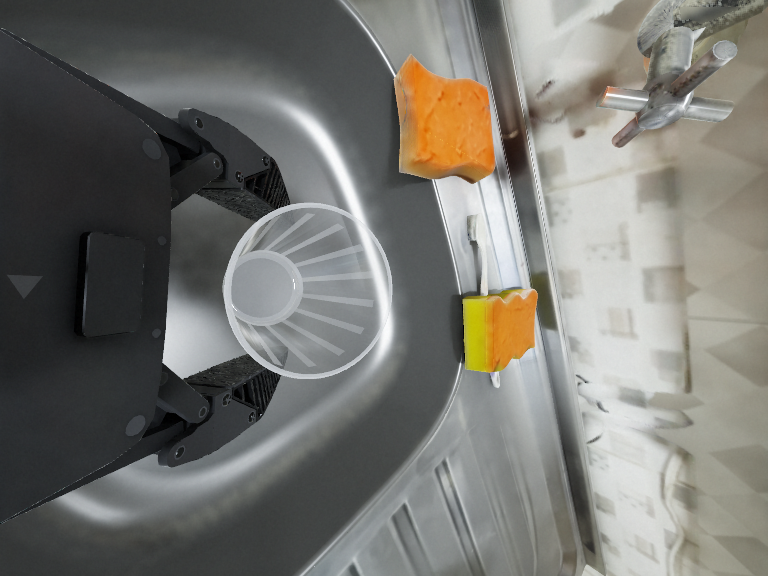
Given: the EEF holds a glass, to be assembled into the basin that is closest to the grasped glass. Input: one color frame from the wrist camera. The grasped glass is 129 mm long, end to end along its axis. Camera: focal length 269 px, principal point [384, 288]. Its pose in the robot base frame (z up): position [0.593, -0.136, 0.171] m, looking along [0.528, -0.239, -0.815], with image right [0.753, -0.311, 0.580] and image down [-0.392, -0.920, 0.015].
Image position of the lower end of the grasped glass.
[262, 287]

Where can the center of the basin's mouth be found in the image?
[231, 283]

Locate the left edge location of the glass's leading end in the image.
[224, 288]

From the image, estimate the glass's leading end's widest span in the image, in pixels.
72 px

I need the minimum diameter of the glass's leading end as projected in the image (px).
67 px

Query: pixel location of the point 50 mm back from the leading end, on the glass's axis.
[279, 288]

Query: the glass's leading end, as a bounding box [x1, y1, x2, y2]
[224, 254, 296, 321]

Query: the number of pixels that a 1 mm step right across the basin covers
1.3

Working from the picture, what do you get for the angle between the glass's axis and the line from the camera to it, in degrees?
13 degrees

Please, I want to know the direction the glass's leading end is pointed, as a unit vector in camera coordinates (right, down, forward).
[-0.61, -0.01, 0.80]

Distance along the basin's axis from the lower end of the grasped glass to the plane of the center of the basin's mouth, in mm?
Can't tell exactly when looking along the axis: probably 0 to 22 mm. A look from the side would help.

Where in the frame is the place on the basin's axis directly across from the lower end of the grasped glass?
[233, 284]

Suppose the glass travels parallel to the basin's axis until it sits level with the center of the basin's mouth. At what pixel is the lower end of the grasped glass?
[260, 287]

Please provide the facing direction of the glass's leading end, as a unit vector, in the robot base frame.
[-0.03, 0.01, -1.00]

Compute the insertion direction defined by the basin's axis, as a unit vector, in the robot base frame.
[0.00, 0.00, -1.00]

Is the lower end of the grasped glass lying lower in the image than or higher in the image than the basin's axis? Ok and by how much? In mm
lower, 4 mm

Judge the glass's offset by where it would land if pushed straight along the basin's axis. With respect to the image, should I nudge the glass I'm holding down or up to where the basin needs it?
up

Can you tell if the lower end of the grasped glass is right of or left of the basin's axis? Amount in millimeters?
right, 23 mm

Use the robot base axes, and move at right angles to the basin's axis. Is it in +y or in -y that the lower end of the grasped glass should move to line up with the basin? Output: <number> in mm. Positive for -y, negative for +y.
-12

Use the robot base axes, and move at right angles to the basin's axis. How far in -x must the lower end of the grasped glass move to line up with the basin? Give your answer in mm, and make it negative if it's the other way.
20

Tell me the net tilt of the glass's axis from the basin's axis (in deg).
2 degrees
